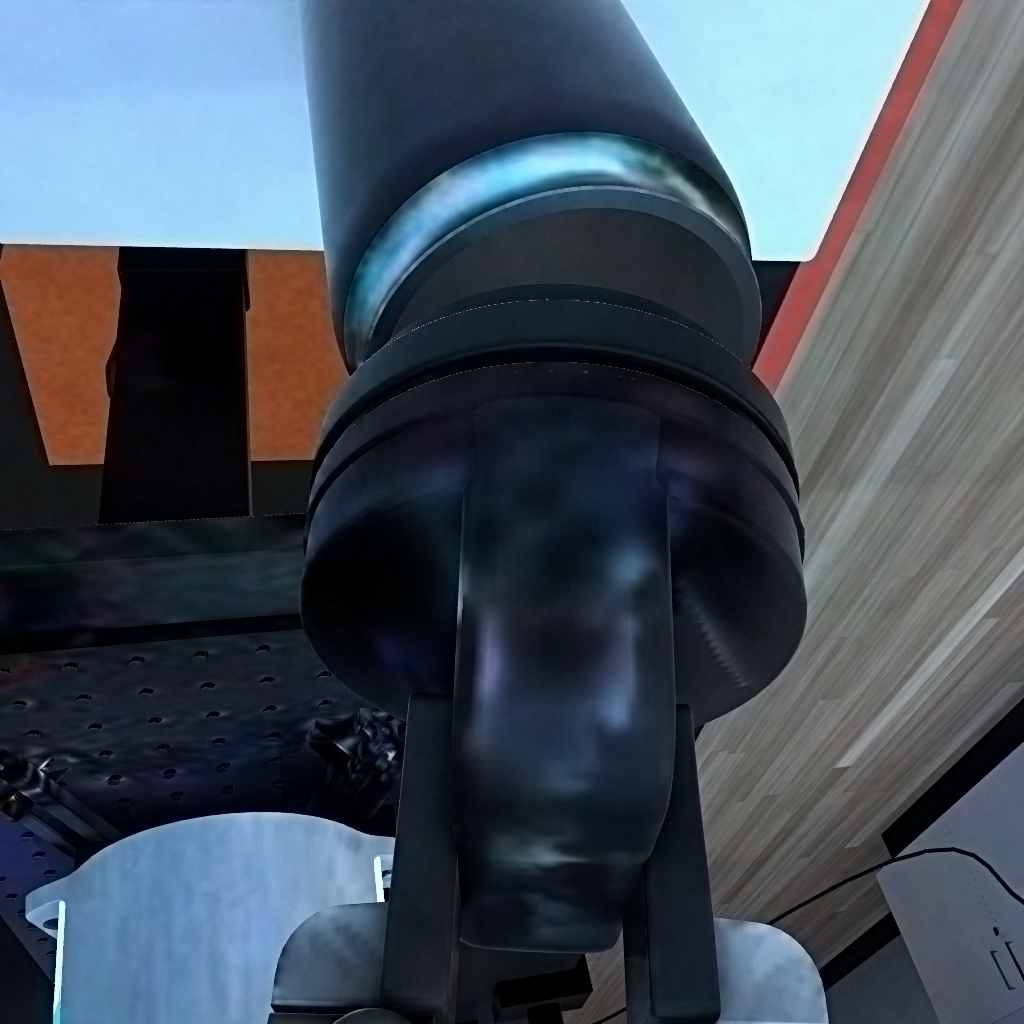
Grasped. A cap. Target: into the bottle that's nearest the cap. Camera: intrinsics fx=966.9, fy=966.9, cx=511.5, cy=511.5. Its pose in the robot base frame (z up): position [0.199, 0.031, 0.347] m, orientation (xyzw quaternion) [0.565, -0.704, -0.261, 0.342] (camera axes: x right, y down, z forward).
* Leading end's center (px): (552, 449)
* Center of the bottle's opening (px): (566, 369)
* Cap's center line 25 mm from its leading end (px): (550, 568)
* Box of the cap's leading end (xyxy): [349, 283, 759, 568]
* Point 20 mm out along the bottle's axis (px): (590, 444)
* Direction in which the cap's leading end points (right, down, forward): [0.04, -0.77, 0.63]
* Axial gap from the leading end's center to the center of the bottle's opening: 24.6 mm
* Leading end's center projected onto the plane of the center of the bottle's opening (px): (524, 355)
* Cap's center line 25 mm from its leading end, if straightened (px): (587, 564)
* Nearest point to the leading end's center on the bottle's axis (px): (597, 462)
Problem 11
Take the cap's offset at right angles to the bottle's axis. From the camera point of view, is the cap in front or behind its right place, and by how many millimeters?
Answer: In front, 6.8 mm
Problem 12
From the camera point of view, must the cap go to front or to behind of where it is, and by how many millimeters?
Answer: To behind, 6.8 mm
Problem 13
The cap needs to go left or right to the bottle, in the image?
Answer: Right
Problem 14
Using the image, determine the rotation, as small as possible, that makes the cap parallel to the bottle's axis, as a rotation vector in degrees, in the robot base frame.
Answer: [13, -1, 0]
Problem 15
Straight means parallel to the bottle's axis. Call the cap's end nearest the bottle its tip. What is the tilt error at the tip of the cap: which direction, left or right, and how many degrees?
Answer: Right, 13°
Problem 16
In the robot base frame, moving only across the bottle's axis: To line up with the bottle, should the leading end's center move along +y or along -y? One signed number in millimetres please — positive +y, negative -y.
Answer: -7.5
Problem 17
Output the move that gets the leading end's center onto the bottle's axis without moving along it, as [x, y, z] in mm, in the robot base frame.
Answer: [-5.9, -7.5, 0.0]
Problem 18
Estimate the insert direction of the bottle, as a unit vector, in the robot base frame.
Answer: [0.00, 0.00, -1.00]
